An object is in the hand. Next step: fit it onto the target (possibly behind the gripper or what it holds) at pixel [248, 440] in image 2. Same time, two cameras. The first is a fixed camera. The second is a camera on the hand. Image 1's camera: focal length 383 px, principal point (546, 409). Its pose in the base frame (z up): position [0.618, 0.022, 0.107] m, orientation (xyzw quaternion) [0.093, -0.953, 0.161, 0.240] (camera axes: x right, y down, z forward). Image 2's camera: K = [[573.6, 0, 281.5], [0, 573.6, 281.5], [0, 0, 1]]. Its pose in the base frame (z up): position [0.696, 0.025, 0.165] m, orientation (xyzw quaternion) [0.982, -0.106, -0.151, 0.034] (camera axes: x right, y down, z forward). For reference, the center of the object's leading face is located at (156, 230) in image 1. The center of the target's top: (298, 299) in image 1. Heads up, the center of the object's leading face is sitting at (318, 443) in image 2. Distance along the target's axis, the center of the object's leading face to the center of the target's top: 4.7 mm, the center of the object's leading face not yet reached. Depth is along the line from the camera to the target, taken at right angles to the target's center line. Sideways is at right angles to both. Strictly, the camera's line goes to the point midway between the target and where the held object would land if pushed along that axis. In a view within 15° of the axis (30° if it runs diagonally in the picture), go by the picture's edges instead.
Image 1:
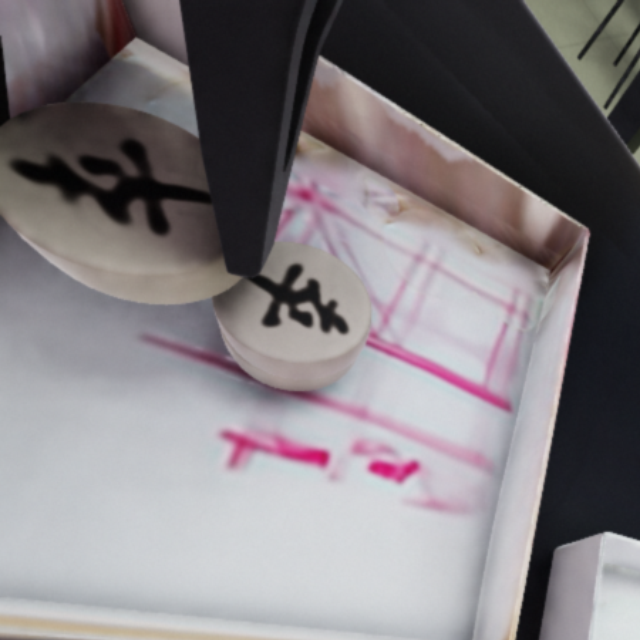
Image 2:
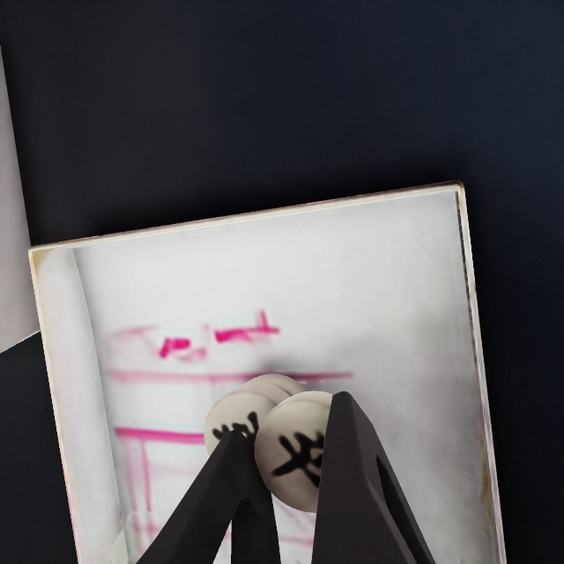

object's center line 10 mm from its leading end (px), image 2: (307, 456)
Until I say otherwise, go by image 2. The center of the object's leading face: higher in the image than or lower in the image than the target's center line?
higher
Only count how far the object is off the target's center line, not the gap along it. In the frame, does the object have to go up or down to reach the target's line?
It has to go down in the frame.
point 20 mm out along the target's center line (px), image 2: (218, 471)
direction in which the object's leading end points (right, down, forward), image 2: [0.31, -0.04, 0.95]
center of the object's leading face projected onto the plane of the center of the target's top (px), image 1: (166, 248)
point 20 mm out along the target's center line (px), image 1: (291, 232)
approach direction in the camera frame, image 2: [0.29, -0.10, 0.95]
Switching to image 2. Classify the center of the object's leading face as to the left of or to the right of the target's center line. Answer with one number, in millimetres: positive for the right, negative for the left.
20
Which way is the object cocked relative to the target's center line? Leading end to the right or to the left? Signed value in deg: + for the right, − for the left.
2
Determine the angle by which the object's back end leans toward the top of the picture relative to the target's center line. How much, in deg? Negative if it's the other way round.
3
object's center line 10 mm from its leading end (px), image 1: (130, 188)
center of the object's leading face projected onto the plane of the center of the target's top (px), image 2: (322, 436)
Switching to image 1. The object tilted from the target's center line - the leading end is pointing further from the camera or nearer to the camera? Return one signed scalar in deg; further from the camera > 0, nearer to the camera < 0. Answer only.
3
